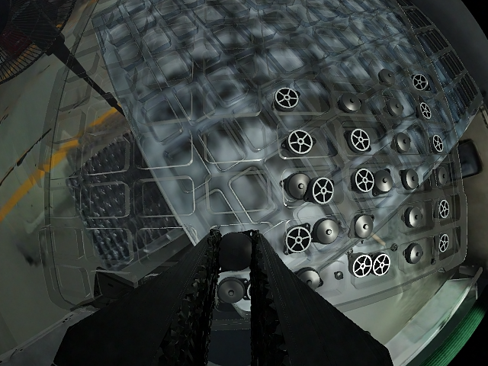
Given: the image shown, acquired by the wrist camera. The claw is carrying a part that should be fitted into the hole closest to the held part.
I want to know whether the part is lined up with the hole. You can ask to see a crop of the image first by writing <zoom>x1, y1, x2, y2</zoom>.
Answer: <zoom>180, 190, 320, 330</zoom>
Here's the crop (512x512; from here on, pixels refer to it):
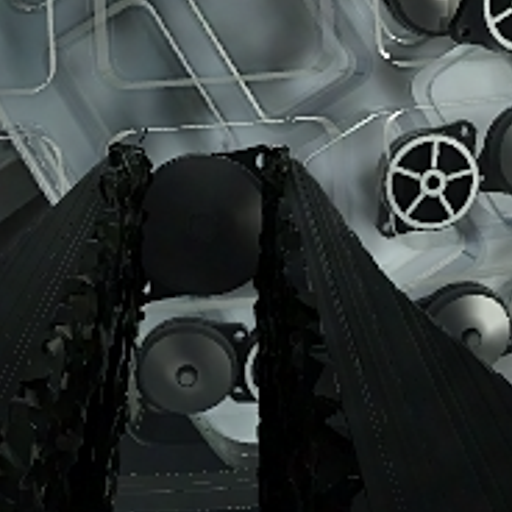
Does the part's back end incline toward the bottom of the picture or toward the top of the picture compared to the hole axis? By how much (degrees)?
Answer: 8.5° up
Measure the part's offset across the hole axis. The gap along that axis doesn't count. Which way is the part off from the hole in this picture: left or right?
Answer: left
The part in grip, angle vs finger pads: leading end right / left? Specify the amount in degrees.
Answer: 1.1° left
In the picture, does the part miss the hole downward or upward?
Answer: It misses upward in the picture.
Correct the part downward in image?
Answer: Yes
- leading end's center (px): [203, 223]
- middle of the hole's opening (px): [227, 199]
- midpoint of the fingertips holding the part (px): [204, 188]
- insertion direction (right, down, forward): [-0.03, 0.11, 0.99]
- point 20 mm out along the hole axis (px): [230, 222]
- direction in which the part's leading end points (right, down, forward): [-0.04, 0.26, 0.97]
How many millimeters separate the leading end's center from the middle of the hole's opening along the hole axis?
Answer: Hard to tell when looking along the axis: roughly 23 to 38 mm. A look from the side would help.
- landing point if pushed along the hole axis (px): [205, 187]
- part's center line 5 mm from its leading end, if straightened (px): [202, 231]
